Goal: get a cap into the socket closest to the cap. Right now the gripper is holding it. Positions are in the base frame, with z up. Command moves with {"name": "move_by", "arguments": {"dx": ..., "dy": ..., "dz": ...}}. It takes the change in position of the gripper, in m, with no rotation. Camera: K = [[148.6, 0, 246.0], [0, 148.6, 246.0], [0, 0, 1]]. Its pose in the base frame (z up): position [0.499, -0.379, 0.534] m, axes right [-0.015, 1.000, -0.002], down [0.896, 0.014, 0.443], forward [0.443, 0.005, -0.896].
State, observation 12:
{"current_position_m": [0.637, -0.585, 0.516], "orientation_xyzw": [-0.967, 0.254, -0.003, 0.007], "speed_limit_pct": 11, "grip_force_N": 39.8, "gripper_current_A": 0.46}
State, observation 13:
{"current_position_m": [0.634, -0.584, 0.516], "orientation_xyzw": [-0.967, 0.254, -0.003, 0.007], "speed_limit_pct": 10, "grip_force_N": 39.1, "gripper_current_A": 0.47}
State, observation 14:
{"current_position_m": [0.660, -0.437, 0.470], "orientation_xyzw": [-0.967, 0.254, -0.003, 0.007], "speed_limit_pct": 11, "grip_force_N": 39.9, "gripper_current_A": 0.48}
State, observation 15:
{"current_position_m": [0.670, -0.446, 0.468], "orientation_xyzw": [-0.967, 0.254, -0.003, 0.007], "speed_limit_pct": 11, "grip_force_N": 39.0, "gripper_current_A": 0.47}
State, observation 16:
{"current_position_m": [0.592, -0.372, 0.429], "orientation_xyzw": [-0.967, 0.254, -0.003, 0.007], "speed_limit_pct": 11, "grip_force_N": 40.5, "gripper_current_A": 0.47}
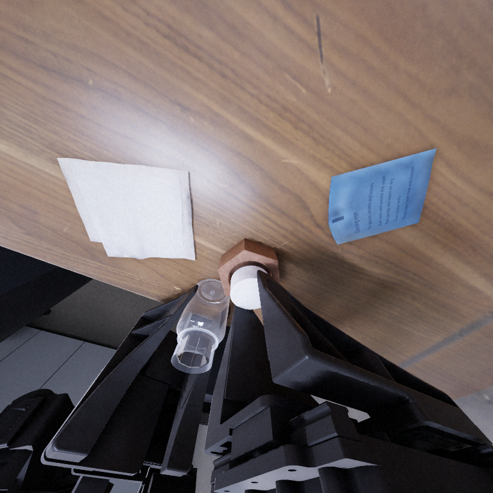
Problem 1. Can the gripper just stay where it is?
{"name": "move_by", "arguments": {"dx": 0.000, "dy": 0.000, "dz": 0.000}}

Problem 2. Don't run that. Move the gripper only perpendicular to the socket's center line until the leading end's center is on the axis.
{"name": "move_by", "arguments": {"dx": 0.000, "dy": 0.000, "dz": 0.000}}
